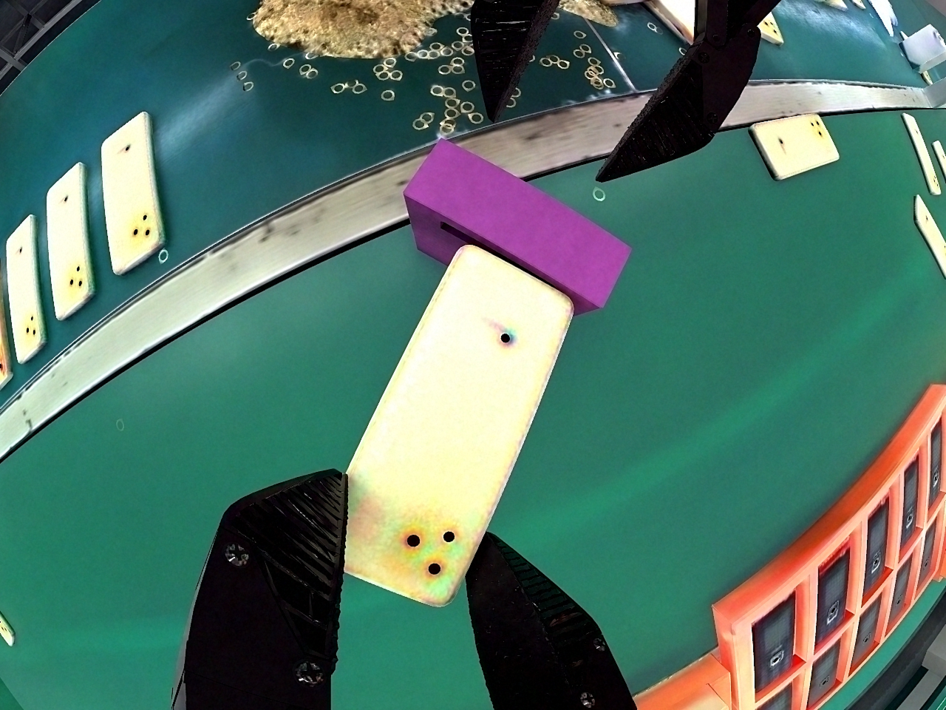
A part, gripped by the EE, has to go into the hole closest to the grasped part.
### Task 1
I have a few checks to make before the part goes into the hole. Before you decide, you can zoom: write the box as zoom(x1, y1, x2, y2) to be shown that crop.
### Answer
zoom(190, 120, 710, 640)
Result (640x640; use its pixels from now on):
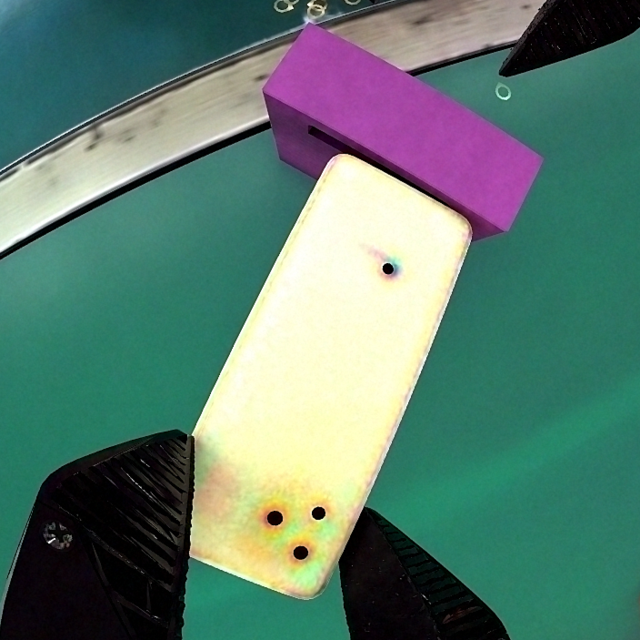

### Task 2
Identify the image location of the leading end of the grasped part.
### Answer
[405, 188]

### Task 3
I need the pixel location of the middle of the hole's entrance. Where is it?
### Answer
[378, 167]

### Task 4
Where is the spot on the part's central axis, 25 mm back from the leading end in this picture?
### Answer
[375, 257]

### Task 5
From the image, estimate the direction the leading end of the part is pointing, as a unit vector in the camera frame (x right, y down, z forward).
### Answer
[0.40, -0.87, 0.28]

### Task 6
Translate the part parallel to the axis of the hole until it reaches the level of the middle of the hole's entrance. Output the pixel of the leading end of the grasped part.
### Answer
[409, 181]

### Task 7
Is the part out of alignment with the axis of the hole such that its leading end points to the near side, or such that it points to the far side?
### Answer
far side

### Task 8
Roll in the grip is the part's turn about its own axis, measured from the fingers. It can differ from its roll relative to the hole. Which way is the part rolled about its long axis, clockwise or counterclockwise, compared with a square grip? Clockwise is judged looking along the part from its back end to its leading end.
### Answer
counterclockwise

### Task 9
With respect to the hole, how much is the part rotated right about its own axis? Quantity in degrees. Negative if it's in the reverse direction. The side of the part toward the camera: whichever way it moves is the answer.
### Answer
3.5

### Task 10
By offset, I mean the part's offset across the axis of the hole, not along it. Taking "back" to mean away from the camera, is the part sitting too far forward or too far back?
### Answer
too far forward

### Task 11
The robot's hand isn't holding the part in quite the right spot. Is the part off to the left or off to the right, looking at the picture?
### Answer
It's off to the right.

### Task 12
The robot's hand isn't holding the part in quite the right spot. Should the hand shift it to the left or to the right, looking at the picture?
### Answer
It should shift it to the left.

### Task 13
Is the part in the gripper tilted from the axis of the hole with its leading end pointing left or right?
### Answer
left
